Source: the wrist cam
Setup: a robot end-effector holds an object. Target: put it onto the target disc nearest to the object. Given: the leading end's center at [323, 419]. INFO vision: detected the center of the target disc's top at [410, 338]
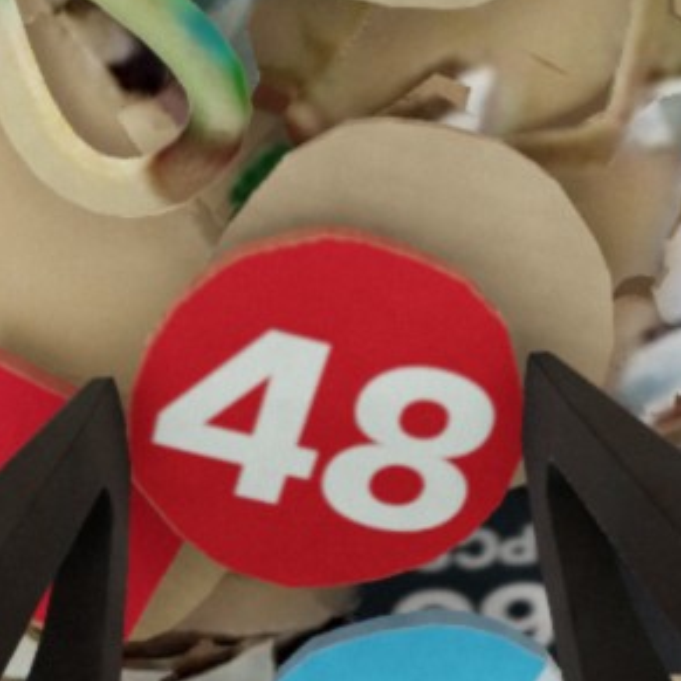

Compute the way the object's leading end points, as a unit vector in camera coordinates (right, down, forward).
[-0.05, -0.42, 0.91]
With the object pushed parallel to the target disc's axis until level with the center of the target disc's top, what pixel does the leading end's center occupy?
[326, 398]
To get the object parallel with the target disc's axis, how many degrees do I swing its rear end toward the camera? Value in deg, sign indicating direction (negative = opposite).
0
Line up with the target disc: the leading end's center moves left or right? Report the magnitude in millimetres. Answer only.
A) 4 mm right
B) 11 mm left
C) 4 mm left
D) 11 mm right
D
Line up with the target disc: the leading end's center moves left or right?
Right
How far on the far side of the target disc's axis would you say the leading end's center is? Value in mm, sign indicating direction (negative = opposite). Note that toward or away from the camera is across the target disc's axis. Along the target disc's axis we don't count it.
10
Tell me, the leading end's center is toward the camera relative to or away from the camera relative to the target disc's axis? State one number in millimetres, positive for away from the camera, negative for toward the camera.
10
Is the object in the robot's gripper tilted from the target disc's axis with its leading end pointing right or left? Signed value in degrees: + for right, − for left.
-6
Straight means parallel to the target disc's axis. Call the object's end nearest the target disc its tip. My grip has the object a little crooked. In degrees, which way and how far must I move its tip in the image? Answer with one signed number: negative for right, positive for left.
-6°
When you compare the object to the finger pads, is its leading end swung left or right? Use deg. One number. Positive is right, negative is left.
0
